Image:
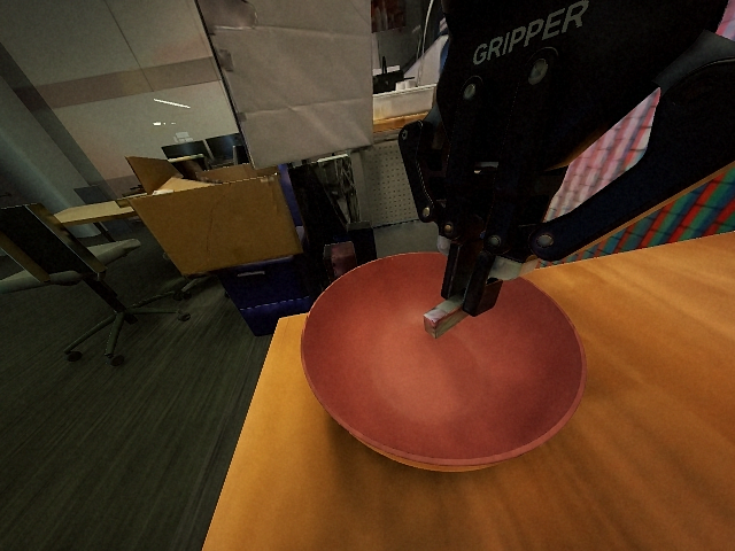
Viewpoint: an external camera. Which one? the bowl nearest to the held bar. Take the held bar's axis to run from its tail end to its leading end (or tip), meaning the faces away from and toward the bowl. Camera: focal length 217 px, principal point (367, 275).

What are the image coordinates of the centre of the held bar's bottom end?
(463, 310)
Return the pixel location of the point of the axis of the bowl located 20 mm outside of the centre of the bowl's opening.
(420, 286)
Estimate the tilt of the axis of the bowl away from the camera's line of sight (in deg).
47
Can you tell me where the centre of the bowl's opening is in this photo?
(421, 309)
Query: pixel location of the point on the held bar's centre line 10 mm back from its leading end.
(464, 298)
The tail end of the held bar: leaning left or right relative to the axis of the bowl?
left
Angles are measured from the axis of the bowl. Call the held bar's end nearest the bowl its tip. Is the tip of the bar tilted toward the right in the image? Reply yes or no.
yes
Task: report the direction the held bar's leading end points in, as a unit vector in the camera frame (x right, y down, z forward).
[0.22, 0.82, 0.53]
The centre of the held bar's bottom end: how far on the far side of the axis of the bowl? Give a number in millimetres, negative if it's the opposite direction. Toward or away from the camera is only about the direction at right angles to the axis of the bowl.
-4.7
